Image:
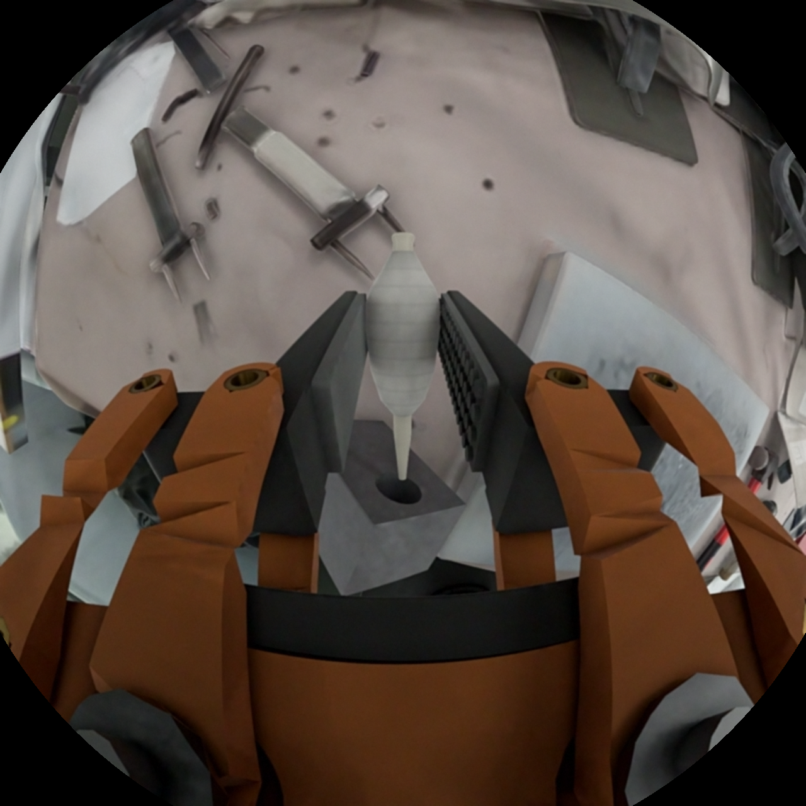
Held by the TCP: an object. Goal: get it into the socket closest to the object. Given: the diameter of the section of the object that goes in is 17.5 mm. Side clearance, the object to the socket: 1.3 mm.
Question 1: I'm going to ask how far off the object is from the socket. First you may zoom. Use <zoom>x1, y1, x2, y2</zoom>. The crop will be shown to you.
<zoom>260, 310, 510, 560</zoom>
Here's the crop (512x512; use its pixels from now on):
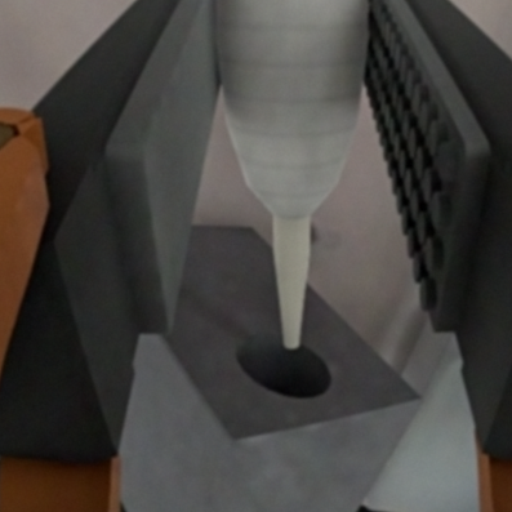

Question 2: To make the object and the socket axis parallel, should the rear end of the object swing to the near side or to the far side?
far side

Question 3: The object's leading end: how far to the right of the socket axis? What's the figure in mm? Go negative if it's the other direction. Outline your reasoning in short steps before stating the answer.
Leading end at (291, 344), socket at (284, 364)
Gap along the axis ≈ 4.4 mm
Pushed straight in, it lands at (283, 361)
Its miss has a component of 1.3 px left
Scale that way ≈ 5.07 px/mm
Offset = 1.3 / 5.07 = 0.3 mm
=> -0.3

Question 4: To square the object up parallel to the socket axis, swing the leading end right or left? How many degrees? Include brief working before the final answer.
Leading end at (291, 344)
50 mm back along its center line: (292, 88)
If it were straight, that would be at (392, 106)
The difference has a component of 97.6 px left
At about 6.0 px/mm, that's 97.6 / 6.0 = 16.3 mm
Its rear end leans asin(16.3 / 50) = 19° that way, so its leading end points right
=> 19 degrees left

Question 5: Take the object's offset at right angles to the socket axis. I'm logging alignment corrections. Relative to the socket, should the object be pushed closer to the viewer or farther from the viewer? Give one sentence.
It should be pushed closer to the viewer.

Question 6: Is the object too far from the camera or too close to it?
Too far from the camera, by 0.8 mm.
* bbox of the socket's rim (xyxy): [235, 333, 331, 398]
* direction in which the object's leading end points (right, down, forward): [0.00, 0.93, 0.36]
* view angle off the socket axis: 57 degrees
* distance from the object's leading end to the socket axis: 0.8 mm
